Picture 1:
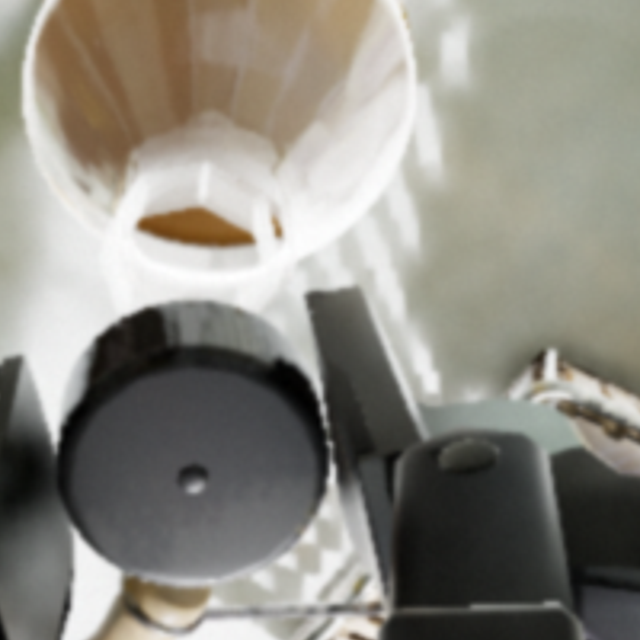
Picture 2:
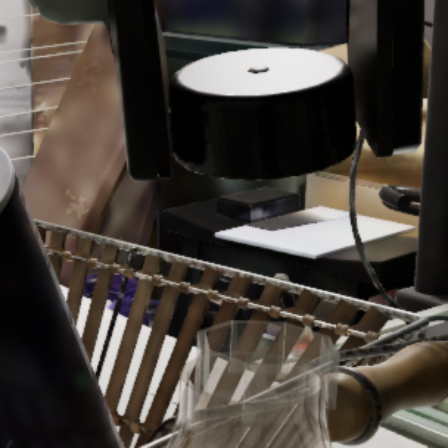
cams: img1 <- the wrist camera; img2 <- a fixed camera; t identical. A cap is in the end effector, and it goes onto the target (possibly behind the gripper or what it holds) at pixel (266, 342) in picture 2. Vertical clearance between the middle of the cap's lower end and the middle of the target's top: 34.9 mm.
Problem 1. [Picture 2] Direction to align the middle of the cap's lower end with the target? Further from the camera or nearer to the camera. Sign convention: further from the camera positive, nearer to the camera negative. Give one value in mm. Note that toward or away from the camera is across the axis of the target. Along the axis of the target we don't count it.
2.4

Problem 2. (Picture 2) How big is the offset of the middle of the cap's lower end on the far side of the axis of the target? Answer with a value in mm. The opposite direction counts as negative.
-2.4

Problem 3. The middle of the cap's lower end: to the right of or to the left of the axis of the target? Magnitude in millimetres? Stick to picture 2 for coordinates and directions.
Left, 2.3 mm

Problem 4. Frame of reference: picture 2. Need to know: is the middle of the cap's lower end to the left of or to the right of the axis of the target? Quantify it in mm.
Left, 2.3 mm

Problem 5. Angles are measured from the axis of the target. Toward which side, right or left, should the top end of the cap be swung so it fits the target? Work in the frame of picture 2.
right

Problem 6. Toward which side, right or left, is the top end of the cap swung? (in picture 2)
left

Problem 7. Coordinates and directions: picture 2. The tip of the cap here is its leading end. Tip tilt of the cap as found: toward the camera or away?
As found, the tip is tilted 10° away from the camera.

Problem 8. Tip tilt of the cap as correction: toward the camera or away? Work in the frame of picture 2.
As correction, the tip should be tilted 10° toward the camera.
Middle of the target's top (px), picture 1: (188, 274)
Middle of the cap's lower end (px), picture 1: (189, 419)
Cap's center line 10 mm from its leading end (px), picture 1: (190, 463)
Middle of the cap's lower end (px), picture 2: (263, 147)
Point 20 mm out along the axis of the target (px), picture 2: (273, 231)
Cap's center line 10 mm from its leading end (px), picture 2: (261, 89)
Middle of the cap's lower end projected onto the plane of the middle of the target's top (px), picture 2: (252, 346)
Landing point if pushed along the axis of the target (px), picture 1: (203, 258)

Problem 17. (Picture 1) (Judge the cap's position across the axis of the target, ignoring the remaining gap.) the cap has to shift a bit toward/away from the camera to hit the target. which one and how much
away, 2.8 mm

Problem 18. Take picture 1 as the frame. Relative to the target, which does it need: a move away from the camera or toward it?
away
